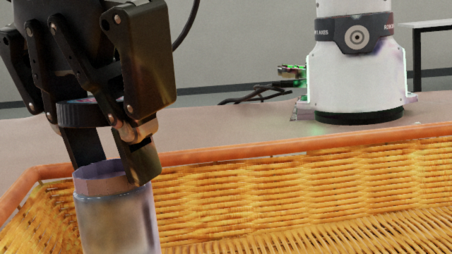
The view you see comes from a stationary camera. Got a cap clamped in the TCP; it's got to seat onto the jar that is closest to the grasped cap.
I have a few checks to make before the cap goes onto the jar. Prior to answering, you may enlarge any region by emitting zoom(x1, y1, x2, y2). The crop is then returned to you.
zoom(30, 70, 170, 210)
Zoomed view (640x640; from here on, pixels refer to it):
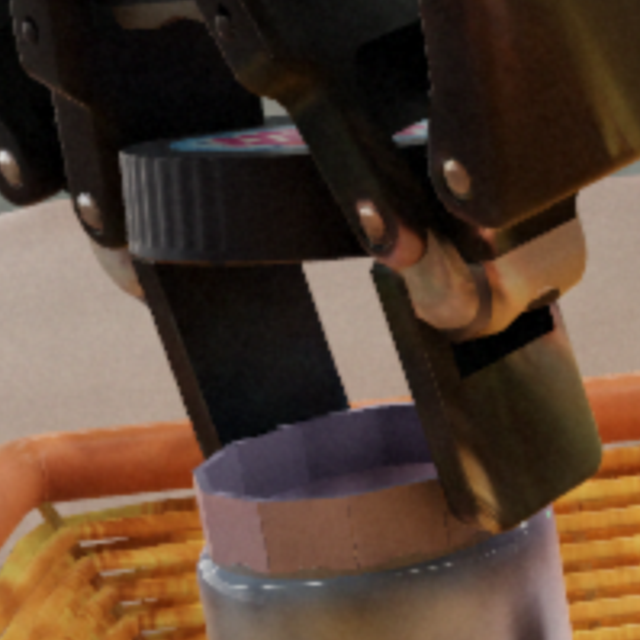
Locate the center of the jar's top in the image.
(362, 446)
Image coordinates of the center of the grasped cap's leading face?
(332, 235)
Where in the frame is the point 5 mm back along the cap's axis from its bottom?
(329, 198)
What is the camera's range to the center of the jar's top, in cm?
31.1 cm
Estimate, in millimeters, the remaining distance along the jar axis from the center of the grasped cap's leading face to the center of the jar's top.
30 mm
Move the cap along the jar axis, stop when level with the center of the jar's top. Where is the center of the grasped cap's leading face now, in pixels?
(364, 445)
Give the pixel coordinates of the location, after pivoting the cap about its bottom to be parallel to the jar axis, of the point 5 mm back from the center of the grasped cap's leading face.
(326, 199)
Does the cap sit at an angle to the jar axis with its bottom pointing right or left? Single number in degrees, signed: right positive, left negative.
-4
